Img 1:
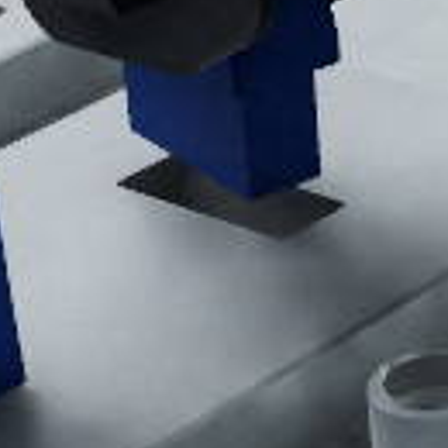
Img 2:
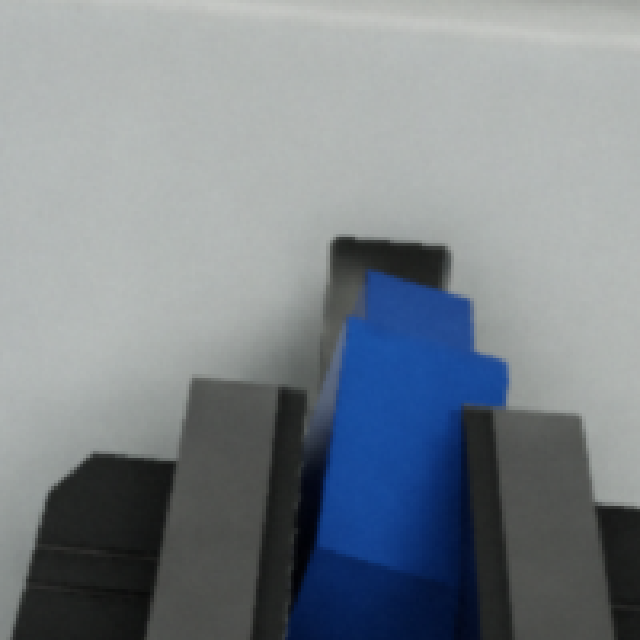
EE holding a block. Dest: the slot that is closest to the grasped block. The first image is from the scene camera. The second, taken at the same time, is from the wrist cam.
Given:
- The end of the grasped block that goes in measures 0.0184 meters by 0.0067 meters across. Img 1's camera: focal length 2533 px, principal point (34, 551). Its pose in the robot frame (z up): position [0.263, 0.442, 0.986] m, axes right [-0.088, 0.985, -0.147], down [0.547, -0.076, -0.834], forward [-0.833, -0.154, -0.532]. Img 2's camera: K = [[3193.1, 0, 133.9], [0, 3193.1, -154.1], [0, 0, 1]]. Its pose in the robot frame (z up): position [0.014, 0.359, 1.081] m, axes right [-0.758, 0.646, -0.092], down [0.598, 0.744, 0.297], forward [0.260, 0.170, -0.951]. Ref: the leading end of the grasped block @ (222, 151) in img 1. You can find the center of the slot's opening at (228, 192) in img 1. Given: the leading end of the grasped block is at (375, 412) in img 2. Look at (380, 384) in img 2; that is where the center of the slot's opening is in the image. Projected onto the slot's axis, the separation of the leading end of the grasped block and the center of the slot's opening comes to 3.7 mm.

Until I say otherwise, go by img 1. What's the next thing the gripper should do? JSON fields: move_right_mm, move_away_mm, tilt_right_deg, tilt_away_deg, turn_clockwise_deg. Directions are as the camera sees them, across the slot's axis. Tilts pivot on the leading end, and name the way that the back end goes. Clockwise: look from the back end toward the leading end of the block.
{"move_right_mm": 0.1, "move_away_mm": 0.2, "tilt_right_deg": -1, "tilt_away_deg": 1, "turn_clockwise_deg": -14}
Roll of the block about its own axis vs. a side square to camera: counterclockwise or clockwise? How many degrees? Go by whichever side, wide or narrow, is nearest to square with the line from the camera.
Counterclockwise, 30 degrees
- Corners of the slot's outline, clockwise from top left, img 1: (114, 184), (177, 150), (348, 200), (284, 237)
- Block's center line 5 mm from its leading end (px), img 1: (217, 94)
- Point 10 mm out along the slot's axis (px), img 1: (215, 77)
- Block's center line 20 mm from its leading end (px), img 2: (371, 587)
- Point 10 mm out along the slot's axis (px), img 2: (377, 460)
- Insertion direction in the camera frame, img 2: [0.09, -0.30, 0.95]
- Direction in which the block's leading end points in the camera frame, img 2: [0.08, -0.32, 0.94]
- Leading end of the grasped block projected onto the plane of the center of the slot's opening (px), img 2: (376, 385)
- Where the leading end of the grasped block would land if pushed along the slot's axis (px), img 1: (227, 193)
